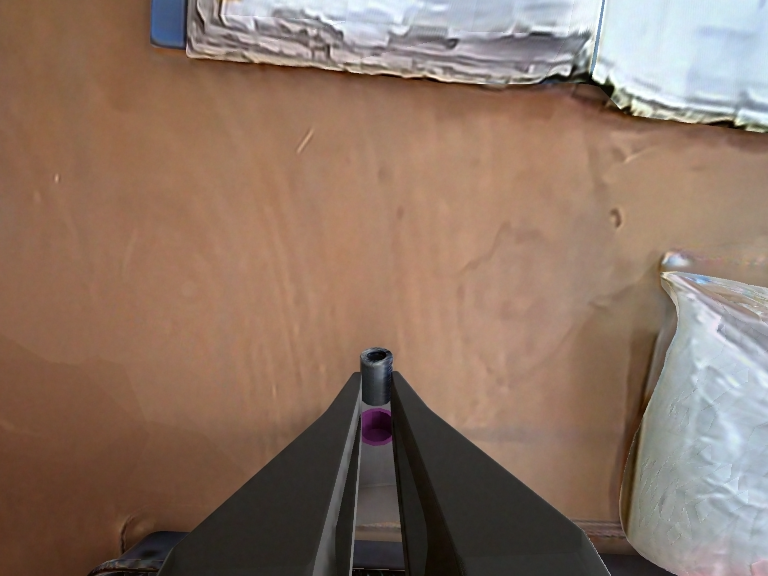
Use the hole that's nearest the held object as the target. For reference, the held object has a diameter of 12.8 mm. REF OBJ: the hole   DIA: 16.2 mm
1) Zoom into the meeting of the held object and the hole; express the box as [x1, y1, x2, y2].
[310, 340, 480, 510]
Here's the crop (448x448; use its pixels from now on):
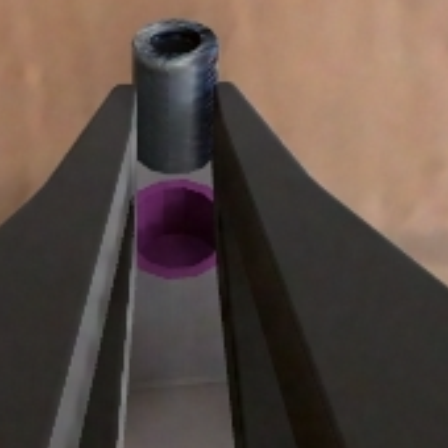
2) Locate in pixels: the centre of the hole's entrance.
[176, 225]
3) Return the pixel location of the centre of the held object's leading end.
[175, 147]
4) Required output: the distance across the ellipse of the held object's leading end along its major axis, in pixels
84 px
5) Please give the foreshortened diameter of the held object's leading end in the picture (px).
55 px
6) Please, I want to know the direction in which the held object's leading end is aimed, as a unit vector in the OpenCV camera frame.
[-0.01, 0.95, 0.30]
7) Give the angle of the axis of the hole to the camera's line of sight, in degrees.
41°
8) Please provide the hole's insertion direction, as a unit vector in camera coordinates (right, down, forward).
[-0.01, 0.92, 0.39]
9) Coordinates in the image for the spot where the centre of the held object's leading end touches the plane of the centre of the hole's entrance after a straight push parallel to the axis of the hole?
[174, 245]
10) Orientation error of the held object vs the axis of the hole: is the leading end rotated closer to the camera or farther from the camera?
Closer
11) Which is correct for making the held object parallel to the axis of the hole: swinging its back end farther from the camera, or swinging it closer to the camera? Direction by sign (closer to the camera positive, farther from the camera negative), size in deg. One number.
5
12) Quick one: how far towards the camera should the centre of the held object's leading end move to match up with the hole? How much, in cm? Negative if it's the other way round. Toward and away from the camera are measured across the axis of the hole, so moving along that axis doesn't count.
-0.4
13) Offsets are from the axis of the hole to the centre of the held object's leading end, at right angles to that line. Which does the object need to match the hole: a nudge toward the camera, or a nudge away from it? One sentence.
It needs a nudge away from the camera.
